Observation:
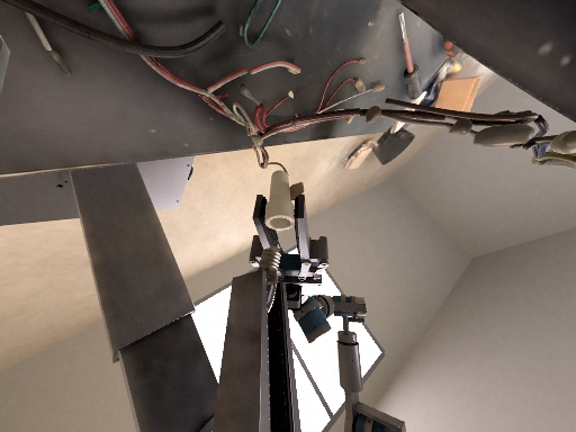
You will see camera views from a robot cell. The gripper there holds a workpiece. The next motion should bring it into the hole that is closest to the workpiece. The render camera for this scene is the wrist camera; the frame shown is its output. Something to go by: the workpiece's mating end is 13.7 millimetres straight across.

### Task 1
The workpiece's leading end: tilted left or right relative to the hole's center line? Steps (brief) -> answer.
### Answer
Leading end at [273, 246]
10 mm back along its center line: [270, 259]
If it were straight, that would be at [273, 259]
The difference has a component of 3.3 px left
At about 1.43 px/mm, that's 3.3 / 1.43 = 2.3 mm
Its back end leans asin(2.3 / 10) = 13° that way, so its leading end points right
So: right

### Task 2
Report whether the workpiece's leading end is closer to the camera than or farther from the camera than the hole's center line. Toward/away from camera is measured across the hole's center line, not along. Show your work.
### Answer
Leading end at [273, 246], hole at [279, 223]
Gap along the axis ≈ 13.6 mm
Pushed straight in, it lands at [274, 230]
Its miss has a component of 6.8 px farther from the camera
Scale that way ≈ 0.66 px/mm
Offset = 6.8 / 0.66 = 10.3 mm
So: farther

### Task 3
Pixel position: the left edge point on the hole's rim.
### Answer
[269, 223]

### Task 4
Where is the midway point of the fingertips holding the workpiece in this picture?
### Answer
[260, 285]

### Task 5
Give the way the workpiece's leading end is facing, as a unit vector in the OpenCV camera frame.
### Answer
[0.21, -0.85, 0.49]

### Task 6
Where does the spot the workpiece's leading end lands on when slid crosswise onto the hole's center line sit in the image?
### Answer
[279, 240]
